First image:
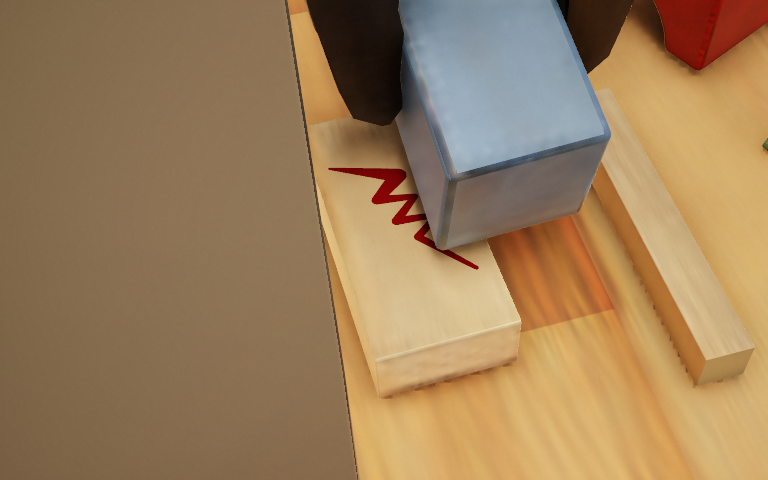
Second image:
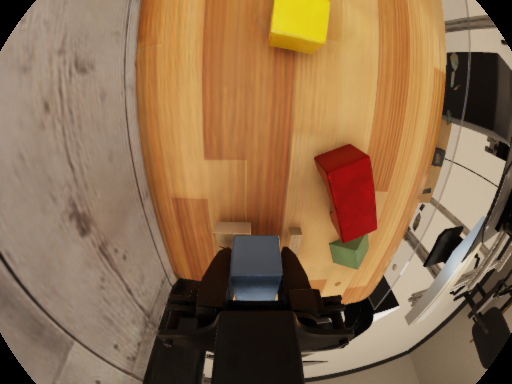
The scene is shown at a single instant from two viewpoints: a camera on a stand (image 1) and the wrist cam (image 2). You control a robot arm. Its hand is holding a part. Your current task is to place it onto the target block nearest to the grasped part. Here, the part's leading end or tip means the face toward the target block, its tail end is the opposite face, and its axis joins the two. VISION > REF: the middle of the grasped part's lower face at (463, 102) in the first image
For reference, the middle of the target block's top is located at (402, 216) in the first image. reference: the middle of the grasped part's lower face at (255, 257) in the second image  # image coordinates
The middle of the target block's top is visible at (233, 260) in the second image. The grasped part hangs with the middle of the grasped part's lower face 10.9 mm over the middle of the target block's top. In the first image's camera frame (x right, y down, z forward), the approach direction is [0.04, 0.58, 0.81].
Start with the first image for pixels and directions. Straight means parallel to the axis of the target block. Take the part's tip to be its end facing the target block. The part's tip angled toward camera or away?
away

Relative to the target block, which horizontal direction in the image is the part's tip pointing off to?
Left

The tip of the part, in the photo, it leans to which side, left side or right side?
left

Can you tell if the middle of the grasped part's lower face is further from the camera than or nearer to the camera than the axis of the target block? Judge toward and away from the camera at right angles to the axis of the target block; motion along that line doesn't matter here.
Further

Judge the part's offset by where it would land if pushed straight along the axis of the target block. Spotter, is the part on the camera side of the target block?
No

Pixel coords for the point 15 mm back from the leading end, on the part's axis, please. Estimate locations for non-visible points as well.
(471, 62)

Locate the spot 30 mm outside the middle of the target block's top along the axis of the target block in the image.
(398, 113)

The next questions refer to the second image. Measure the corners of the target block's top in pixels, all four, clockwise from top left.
(212, 232), (250, 233), (251, 282), (220, 281)

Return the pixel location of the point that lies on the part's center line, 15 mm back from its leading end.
(255, 275)

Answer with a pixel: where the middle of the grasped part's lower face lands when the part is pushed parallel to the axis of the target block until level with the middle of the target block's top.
(255, 247)

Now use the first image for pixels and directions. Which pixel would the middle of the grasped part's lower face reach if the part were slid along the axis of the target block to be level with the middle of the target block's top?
(461, 137)
